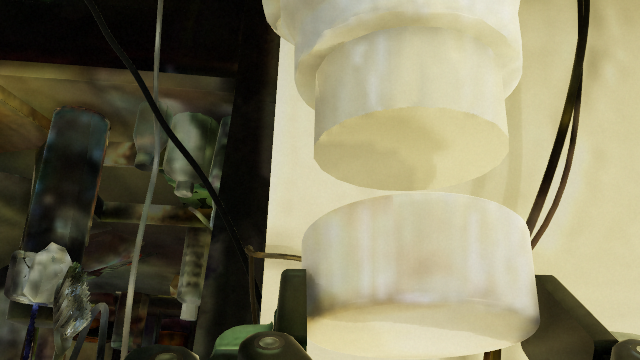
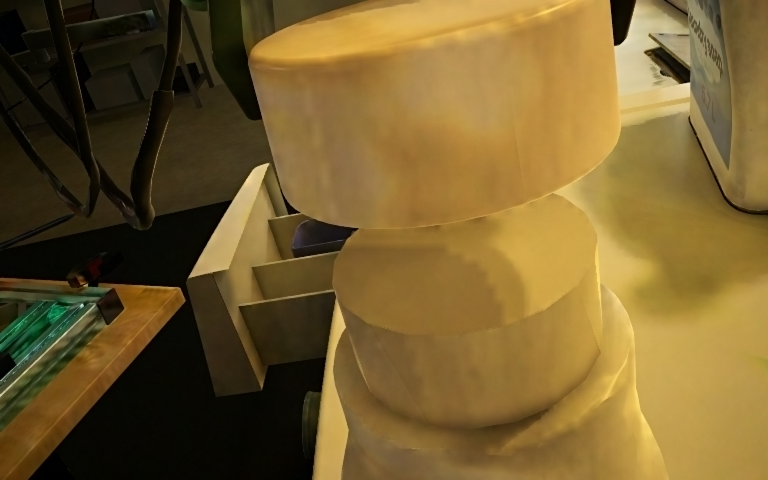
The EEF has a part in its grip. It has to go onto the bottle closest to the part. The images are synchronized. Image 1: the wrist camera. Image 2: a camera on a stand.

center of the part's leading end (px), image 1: [412, 239]
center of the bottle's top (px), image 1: [409, 155]
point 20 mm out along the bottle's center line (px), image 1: [412, 221]
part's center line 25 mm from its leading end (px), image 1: [418, 329]
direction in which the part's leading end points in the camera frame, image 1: [0.01, -0.88, 0.47]
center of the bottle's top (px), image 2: [459, 247]
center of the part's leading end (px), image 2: [446, 154]
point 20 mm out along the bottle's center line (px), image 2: [443, 162]
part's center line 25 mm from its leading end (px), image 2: [420, 17]
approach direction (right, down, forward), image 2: [0.21, 0.83, 0.52]
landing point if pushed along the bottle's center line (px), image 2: [465, 258]
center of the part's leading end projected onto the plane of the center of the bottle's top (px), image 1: [409, 162]

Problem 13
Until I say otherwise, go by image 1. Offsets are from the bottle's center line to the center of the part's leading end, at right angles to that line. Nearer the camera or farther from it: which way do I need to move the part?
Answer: Nearer the camera.

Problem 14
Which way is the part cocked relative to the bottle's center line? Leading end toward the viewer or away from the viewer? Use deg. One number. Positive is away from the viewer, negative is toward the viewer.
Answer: 5

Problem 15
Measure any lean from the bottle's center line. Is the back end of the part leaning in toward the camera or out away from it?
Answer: toward

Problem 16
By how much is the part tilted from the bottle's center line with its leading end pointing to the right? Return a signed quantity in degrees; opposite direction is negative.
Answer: -1

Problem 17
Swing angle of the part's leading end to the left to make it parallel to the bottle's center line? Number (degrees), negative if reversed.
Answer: -1

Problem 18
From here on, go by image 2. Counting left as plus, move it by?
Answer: 1 mm
